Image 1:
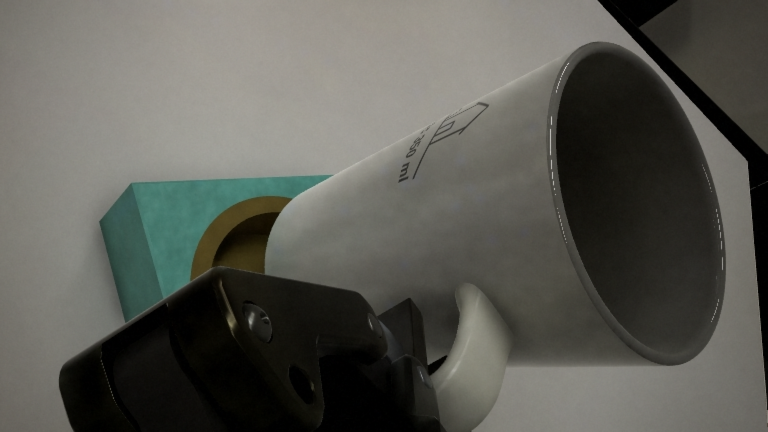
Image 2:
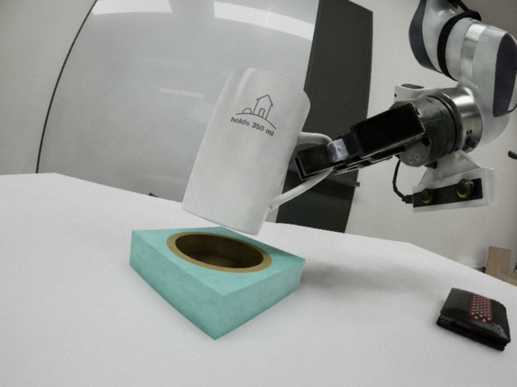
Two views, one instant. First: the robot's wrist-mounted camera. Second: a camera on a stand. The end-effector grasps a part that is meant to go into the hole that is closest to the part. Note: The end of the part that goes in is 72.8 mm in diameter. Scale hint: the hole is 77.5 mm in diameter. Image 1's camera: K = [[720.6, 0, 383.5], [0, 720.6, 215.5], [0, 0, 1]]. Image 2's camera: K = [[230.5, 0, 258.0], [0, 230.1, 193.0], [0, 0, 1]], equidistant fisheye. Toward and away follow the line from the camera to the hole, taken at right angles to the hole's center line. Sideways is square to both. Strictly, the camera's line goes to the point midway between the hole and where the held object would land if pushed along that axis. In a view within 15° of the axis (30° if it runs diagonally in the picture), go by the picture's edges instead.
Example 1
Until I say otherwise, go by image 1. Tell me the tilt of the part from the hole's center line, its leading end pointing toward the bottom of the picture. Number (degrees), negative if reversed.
-12
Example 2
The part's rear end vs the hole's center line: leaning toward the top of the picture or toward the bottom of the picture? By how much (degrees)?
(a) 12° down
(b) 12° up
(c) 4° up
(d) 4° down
a
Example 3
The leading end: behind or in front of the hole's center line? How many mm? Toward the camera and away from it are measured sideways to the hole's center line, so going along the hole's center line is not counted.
behind, 5 mm
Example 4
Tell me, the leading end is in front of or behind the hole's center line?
behind
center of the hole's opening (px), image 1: (299, 300)
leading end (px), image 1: (341, 275)
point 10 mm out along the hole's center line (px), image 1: (313, 291)
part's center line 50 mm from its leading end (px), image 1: (434, 251)
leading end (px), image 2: (219, 222)
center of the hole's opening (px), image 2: (219, 248)
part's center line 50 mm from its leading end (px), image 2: (239, 167)
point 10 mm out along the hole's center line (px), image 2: (221, 238)
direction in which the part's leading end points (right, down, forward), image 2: [-0.33, 0.94, -0.11]
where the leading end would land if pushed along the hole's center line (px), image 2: (214, 246)
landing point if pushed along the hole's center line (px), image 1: (309, 295)
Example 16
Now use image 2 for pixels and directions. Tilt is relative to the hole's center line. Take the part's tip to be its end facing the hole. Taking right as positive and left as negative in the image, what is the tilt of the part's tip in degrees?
-8°
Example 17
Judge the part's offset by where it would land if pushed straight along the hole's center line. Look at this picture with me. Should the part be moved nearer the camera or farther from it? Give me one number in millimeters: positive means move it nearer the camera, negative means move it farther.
+3 mm
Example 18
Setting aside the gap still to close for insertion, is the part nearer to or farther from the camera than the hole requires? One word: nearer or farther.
farther
